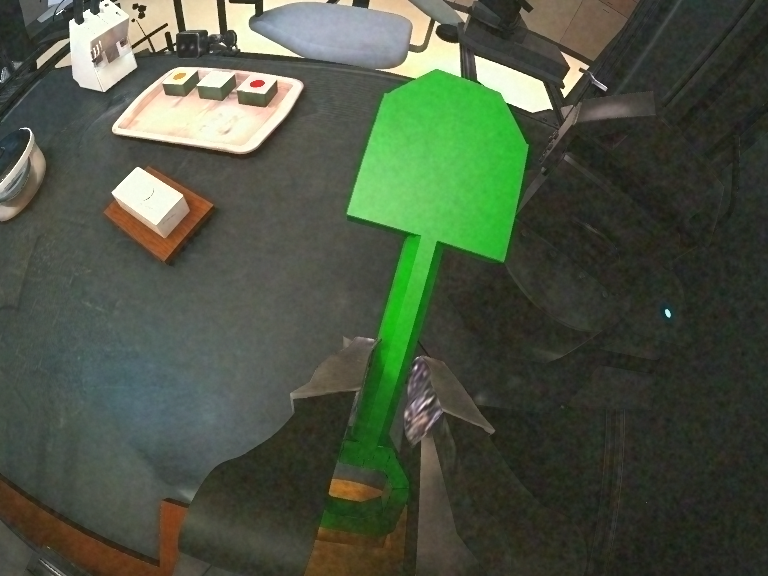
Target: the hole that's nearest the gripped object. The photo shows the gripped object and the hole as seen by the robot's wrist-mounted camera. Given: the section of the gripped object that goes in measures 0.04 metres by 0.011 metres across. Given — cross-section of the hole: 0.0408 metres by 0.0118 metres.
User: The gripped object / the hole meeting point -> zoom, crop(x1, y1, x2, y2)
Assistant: crop(130, 116, 590, 576)
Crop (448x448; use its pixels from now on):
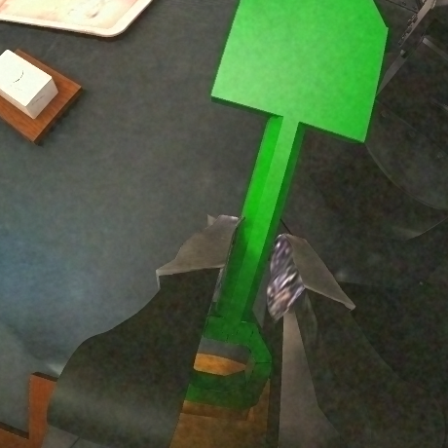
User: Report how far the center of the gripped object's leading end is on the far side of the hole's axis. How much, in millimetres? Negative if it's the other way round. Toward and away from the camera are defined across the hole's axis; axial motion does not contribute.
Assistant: -5
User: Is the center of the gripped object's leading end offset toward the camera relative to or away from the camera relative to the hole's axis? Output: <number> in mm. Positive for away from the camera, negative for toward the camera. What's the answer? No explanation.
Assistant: -5
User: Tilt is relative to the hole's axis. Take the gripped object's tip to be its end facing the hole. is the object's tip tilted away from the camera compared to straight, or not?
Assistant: no
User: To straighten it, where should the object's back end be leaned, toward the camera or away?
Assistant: It should be leaned toward the camera.
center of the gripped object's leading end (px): (205, 395)
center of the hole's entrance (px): (208, 407)
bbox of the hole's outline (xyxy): [160, 391, 254, 421]
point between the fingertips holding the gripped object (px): (253, 233)
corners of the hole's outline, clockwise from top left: (163, 391), (252, 403), (254, 421), (160, 409)
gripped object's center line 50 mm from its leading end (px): (237, 295)
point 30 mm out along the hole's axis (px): (220, 359)
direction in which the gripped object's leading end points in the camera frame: [-0.27, 0.96, 0.04]
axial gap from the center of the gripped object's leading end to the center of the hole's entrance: 12 mm
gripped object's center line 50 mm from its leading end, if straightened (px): (229, 296)
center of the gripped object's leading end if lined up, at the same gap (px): (212, 389)
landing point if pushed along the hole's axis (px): (201, 413)
